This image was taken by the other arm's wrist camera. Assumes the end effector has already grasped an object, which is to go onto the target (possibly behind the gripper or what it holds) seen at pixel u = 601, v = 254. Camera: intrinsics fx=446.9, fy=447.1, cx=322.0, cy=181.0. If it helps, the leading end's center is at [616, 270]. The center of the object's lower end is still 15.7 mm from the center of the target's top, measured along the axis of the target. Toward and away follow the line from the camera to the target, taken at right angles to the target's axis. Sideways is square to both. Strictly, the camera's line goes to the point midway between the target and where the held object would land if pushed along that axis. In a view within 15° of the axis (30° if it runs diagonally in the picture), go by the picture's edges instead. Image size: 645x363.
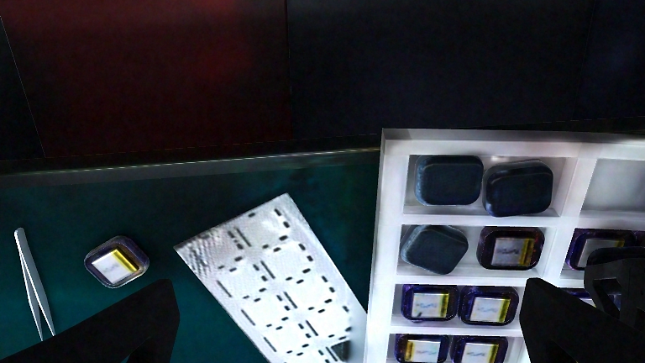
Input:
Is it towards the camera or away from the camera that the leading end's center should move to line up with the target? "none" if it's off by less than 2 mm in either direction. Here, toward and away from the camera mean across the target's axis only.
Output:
towards

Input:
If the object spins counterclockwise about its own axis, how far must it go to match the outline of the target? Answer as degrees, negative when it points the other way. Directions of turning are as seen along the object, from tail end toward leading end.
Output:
-3.6

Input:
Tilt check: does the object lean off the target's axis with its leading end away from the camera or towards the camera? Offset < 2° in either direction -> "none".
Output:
away

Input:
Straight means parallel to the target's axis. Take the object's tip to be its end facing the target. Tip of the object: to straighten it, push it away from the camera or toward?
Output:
Toward

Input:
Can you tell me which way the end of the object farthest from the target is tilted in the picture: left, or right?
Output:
Right

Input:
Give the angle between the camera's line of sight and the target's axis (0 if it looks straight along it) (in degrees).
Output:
45.5°

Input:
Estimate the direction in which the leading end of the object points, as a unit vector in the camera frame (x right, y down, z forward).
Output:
[0.00, -0.28, 0.96]

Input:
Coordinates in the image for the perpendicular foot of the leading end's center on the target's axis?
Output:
[612, 267]

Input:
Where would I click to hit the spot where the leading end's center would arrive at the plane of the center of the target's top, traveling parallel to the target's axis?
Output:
[605, 258]

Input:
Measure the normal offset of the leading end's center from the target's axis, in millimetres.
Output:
5.0 mm
